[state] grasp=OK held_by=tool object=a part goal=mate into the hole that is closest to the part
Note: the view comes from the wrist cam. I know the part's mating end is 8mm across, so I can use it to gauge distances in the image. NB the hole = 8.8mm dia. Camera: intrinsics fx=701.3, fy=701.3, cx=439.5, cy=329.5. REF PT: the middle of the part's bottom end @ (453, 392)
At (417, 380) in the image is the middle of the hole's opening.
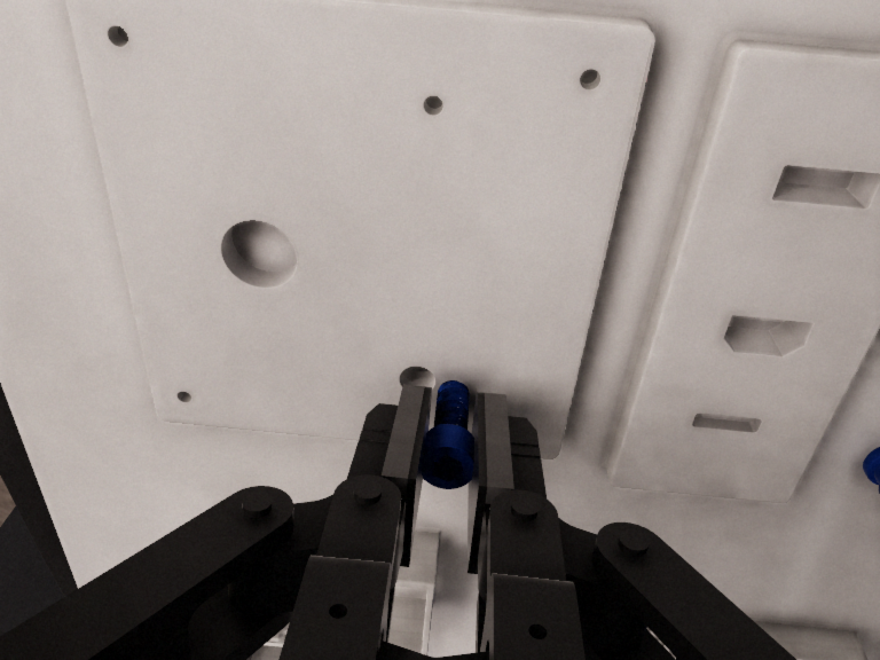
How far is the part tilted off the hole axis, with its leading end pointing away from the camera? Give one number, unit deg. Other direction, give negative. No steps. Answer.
4
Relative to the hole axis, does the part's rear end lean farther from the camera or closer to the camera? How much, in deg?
closer, 4°
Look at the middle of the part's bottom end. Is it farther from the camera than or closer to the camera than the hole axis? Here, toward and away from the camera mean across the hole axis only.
farther
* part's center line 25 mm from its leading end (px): (448, 458)
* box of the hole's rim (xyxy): [399, 366, 434, 394]
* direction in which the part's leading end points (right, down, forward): [0.07, -0.52, 0.85]
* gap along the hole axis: 1.5 mm
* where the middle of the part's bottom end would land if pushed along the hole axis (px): (453, 388)
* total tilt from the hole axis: 4°
